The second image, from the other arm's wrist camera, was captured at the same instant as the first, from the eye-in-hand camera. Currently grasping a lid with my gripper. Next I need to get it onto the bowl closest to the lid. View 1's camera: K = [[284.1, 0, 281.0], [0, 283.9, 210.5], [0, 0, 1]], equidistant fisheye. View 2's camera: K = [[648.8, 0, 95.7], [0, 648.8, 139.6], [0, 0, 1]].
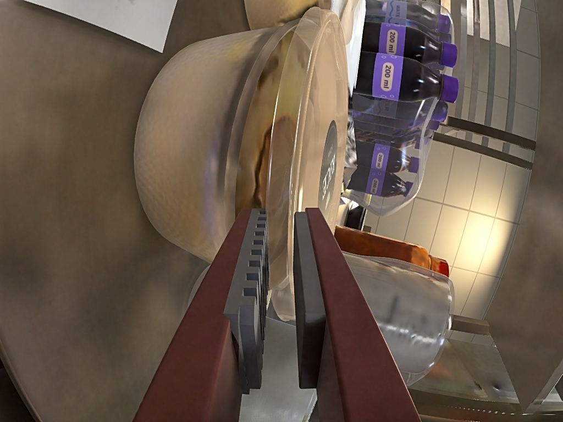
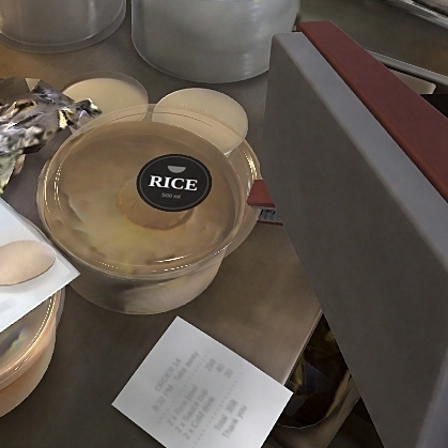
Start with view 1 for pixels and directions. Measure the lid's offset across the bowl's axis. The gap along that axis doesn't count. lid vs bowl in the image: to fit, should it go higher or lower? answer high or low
high

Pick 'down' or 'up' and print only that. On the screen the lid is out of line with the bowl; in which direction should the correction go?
up

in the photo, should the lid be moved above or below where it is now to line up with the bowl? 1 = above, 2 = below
1

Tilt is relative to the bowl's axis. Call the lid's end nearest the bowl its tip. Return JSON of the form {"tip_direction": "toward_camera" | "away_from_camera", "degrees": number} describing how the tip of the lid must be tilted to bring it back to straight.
{"tip_direction": "away_from_camera", "degrees": 4}

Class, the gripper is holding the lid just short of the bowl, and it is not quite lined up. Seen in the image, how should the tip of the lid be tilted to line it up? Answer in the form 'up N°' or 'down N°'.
up 5°

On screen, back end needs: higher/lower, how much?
Lower, 5°

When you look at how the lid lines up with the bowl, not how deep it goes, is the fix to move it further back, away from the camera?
Yes

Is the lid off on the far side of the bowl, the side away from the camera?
No
